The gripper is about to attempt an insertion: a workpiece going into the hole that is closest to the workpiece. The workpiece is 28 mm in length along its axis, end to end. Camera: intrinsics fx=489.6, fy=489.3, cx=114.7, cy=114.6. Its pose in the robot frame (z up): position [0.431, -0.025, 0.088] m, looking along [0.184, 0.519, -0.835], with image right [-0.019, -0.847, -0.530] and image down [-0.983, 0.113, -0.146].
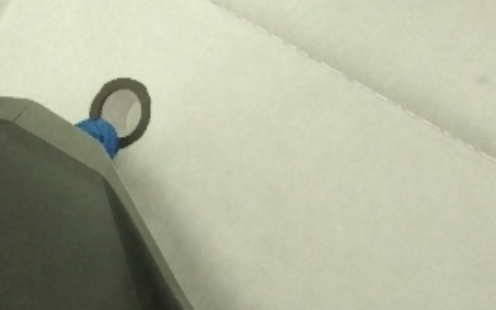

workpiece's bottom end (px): (95,141)
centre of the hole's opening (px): (119,112)
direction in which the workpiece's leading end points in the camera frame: [0.29, -0.16, 0.94]
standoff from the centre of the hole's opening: 4.5 mm
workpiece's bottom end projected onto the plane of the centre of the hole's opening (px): (110,144)
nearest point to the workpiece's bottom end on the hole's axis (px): (105,108)
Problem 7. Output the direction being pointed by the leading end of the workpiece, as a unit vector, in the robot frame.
[0.33, 0.23, -0.92]
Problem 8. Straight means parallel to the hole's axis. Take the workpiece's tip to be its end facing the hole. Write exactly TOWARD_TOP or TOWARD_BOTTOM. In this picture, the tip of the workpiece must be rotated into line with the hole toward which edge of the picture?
TOWARD_BOTTOM
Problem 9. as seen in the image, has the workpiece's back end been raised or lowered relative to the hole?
it's been lowered.
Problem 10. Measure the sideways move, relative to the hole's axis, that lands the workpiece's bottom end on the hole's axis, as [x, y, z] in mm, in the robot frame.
[5.4, -2.0, 0.0]
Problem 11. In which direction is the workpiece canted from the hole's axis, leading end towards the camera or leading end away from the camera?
away
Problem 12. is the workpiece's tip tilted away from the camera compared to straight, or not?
yes
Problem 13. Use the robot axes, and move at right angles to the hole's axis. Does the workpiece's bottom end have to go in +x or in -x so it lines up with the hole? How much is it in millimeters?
+x, 5.4 mm
